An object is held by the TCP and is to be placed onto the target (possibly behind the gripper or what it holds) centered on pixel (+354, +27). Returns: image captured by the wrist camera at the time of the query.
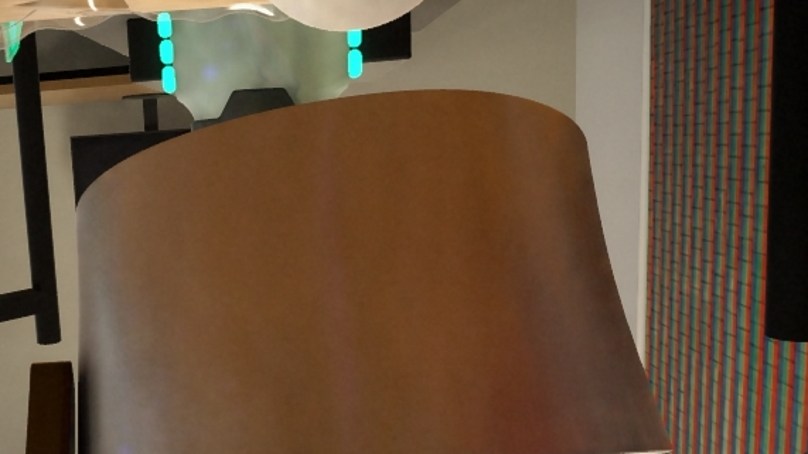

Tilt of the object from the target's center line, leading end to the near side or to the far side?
far side
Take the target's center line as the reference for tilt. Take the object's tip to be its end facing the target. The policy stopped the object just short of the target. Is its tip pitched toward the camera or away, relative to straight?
Its tip is pitched away from the camera.
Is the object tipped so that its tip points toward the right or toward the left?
Its tip points toward the left.
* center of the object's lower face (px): [312, 209]
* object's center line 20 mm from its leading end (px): [327, 310]
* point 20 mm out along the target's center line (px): [357, 135]
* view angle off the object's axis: 70 deg
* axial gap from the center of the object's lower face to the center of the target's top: 33.7 mm
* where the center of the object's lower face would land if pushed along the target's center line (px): [306, 31]
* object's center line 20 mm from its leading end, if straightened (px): [316, 310]
